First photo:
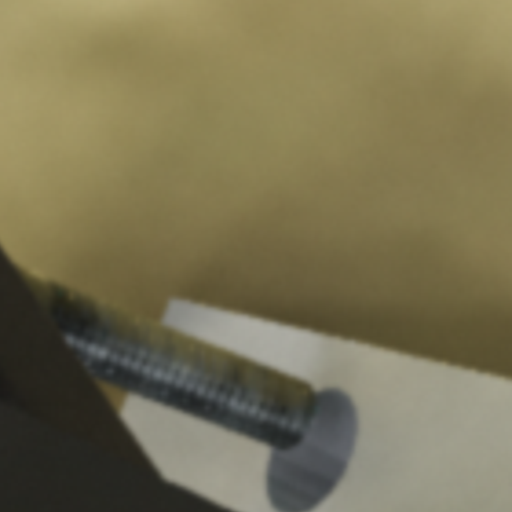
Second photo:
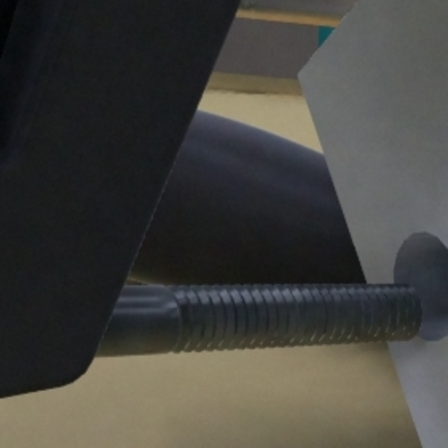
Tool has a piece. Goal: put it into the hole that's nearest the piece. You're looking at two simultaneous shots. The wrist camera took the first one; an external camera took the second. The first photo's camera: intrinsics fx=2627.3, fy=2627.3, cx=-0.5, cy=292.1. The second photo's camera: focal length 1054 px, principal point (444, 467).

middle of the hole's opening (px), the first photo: (311, 451)
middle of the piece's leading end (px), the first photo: (296, 416)
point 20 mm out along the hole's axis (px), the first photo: (73, 335)
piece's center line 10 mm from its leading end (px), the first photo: (183, 372)
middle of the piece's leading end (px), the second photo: (408, 312)
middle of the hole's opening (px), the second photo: (425, 287)
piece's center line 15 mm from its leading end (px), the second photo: (258, 316)
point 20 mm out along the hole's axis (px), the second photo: (216, 319)
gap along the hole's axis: 1.3 mm
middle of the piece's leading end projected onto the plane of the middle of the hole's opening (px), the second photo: (419, 310)
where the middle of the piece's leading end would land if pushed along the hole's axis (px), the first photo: (310, 423)
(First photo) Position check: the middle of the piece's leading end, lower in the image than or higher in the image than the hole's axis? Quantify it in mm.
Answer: higher, 1.7 mm
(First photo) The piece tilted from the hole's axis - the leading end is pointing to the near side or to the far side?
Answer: far side
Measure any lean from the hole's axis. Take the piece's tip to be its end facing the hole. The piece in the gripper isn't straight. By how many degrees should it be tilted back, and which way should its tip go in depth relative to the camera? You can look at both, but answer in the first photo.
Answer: 5°, tip toward the camera
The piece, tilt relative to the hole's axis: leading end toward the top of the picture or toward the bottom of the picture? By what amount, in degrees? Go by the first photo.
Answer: up, 4°
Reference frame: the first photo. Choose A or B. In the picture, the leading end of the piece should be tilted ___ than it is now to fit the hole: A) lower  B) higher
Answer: A
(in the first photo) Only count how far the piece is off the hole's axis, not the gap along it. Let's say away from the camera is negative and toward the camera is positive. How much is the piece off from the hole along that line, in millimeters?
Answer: -1.6 mm
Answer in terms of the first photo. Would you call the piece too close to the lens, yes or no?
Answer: No
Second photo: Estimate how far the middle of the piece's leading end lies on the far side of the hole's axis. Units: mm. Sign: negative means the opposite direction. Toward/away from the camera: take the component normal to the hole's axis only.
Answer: 1.4
